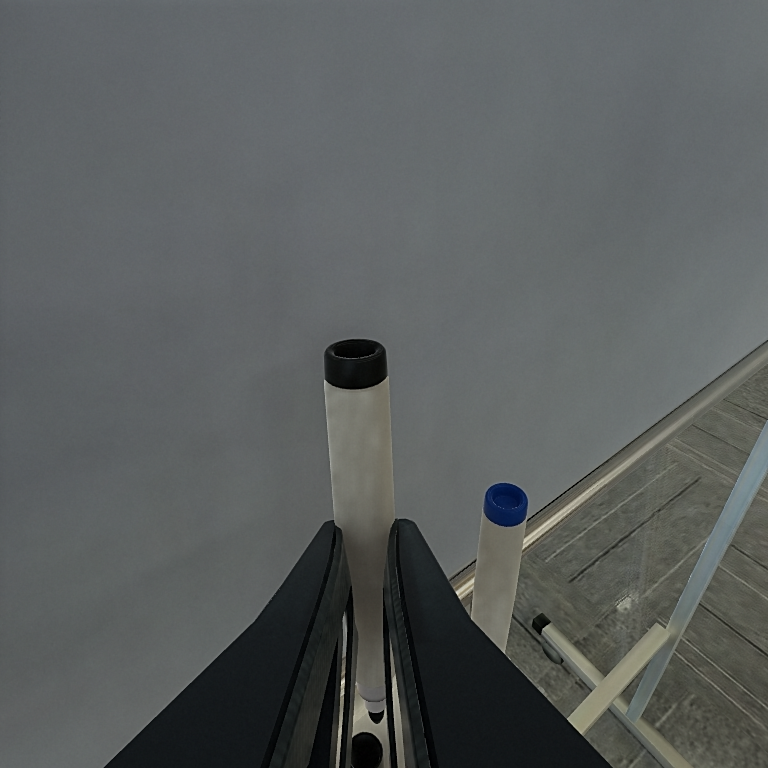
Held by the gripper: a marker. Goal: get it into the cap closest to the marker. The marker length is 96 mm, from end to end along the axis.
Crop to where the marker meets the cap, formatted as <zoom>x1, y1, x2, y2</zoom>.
<zoom>290, 598, 460, 768</zoom>
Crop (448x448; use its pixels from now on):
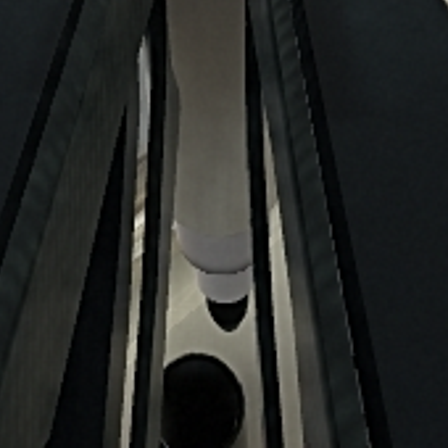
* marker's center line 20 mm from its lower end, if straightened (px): x=220, y=218
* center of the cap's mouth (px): x=195, y=406

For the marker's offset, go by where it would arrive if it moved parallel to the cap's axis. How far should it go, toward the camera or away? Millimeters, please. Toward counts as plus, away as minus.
-5.2 mm

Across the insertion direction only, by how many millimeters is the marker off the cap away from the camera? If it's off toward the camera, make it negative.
-5.2 mm

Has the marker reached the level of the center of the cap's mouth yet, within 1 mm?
no

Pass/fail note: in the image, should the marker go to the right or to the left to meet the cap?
To the left

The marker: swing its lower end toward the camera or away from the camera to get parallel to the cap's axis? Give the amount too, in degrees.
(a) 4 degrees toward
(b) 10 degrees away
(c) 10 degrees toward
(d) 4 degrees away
b

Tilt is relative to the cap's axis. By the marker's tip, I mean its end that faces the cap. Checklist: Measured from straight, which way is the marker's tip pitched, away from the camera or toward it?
The tip is pitched 10° toward the camera.

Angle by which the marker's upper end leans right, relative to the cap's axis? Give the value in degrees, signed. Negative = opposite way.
+1
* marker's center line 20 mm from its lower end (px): x=220, y=178
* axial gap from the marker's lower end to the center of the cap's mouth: 31.6 mm
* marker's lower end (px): x=229, y=324
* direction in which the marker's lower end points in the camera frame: [0.03, 0.90, 0.44]
